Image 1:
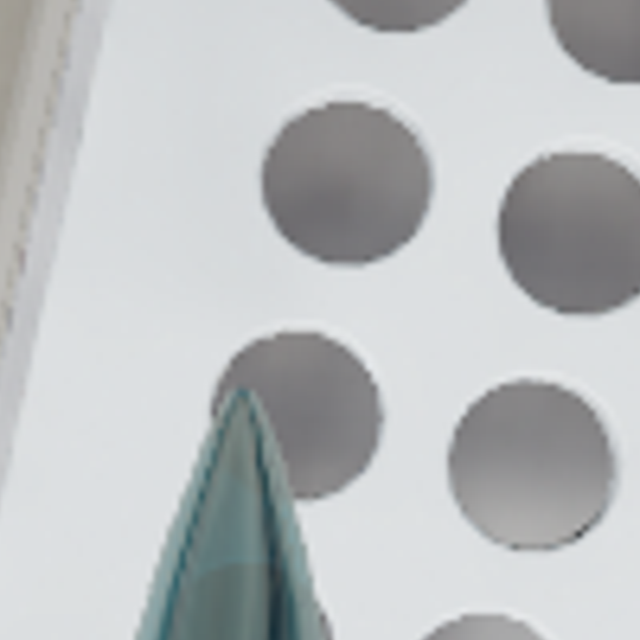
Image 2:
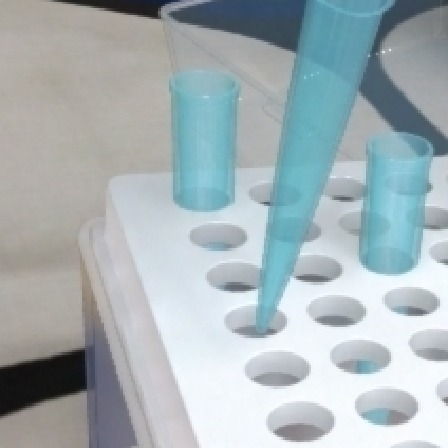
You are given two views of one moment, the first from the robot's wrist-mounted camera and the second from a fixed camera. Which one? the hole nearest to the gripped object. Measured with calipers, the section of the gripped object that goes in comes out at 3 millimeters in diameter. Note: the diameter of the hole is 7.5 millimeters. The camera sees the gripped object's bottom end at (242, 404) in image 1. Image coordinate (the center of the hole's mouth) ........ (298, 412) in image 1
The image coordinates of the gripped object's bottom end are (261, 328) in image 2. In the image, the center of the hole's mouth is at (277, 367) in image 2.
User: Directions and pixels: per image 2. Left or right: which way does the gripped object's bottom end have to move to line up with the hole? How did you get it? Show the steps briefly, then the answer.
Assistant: Leading end at (261, 328), hole at (277, 367)
Gap along the axis ≈ 6.8 mm
Pushed straight in, it lands at (258, 372)
Its miss has a component of 18.7 px left
Scale that way ≈ 8.5 px/mm
Offset = 18.7 / 8.5 = 2.2 mm
Final answer: Right

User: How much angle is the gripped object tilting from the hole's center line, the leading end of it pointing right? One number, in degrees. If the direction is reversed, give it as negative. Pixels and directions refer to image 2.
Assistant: -7

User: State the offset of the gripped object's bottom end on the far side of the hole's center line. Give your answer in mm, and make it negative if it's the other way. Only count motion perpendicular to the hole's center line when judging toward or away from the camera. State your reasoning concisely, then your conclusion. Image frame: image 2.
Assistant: Leading end at (261, 328), hole at (277, 367)
Gap along the axis ≈ 6.8 mm
Pushed straight in, it lands at (258, 372)
Its miss has a component of 5.5 px to the near side
Scale that way ≈ 4.95 px/mm
Offset = 5.5 / 4.95 = 1.1 mm
Final answer: -1.1

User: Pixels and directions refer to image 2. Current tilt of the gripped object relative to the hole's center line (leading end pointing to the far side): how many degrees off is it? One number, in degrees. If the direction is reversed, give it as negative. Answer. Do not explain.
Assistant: 14

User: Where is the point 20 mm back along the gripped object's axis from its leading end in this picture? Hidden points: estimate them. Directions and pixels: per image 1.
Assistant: (236, 529)

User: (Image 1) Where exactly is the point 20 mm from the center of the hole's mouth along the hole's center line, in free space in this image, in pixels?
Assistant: (307, 393)

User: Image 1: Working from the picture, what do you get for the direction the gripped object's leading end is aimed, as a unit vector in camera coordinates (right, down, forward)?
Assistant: [-0.08, -0.19, 0.98]

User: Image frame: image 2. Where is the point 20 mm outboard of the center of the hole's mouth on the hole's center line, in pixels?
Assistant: (287, 233)

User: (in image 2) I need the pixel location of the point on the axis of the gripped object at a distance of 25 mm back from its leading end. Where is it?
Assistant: (298, 184)

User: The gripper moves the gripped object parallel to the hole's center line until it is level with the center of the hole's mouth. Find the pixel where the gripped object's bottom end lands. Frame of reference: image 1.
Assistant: (241, 410)

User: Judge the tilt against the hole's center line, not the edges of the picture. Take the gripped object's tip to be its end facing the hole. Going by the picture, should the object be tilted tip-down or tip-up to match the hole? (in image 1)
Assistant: tip-down

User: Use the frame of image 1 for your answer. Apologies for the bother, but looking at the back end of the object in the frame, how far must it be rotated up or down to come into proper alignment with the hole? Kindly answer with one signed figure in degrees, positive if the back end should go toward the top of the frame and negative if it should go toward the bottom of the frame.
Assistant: +16°
